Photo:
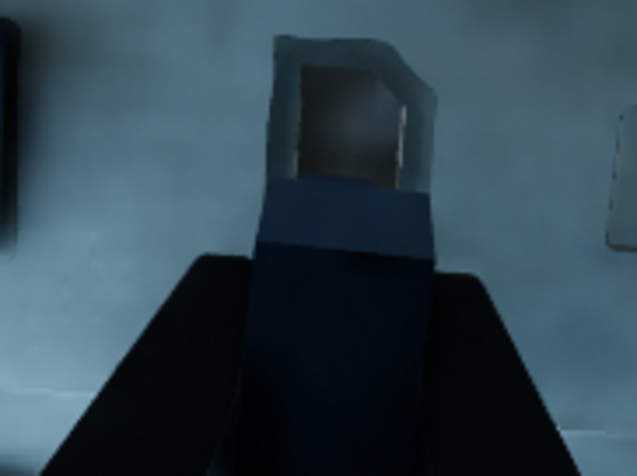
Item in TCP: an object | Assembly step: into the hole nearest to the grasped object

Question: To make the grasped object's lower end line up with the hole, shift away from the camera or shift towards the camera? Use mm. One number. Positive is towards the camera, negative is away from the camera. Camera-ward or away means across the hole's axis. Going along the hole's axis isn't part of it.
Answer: +1.8

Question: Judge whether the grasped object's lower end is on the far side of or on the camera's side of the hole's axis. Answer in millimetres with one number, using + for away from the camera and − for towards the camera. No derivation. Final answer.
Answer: +1.8

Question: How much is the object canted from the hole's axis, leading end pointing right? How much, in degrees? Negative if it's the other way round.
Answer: 0

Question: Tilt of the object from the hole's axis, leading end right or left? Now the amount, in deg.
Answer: 0°

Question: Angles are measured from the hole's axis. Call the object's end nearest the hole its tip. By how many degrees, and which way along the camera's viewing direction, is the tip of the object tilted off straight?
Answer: 3° away from the camera

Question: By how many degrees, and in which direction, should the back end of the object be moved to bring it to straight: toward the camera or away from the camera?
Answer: 3°, away from the camera
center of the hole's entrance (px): (348, 163)
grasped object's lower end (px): (338, 274)
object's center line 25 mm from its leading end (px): (329, 388)
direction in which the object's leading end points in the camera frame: [0.03, -0.22, 0.98]
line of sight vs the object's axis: 18°
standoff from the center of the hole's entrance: 24.5 mm
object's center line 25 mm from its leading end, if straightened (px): (330, 405)
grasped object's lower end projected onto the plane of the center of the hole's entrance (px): (344, 181)
